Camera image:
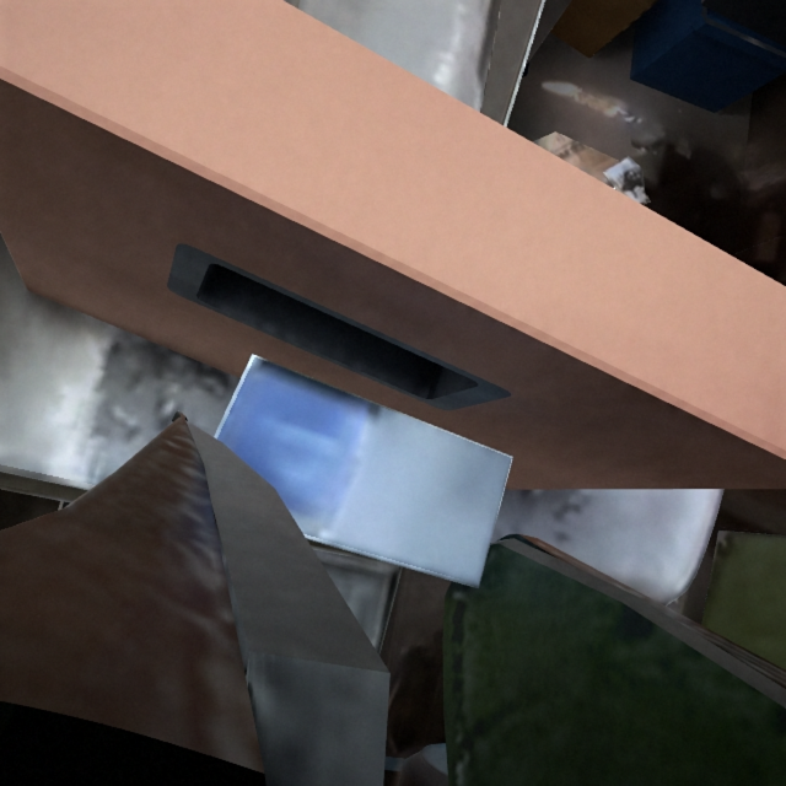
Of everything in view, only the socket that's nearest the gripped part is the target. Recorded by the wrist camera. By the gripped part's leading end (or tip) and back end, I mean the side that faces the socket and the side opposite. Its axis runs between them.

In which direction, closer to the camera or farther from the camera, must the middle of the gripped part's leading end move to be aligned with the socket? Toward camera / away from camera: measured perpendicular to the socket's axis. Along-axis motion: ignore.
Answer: Farther
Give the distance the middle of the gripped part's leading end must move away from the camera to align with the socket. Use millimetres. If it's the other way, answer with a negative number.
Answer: 1.9
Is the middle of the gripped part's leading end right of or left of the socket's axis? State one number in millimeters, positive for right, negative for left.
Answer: 6.9
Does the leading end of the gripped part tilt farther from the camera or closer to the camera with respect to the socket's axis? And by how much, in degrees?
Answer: Closer, 1.1°
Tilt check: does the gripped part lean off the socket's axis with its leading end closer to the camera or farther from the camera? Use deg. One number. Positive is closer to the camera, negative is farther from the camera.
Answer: 1.1
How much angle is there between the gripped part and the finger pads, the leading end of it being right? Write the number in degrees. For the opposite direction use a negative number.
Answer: 2.6
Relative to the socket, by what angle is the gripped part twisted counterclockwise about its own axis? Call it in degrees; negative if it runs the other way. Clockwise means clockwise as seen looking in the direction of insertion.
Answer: 5.4
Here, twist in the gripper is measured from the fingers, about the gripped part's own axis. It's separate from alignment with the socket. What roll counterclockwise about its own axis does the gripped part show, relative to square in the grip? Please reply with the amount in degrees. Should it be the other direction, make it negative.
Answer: 7.4
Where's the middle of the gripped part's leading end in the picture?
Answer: (374, 413)
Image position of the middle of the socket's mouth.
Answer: (333, 340)
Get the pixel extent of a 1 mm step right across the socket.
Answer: 9.0
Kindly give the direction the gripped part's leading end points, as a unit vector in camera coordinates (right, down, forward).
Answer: [0.32, -0.92, 0.22]
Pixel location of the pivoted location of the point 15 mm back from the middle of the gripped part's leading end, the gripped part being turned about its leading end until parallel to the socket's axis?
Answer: (325, 547)
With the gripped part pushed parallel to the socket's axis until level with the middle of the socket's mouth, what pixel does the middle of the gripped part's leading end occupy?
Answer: (394, 357)
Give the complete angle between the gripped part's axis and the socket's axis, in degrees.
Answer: 1.1°
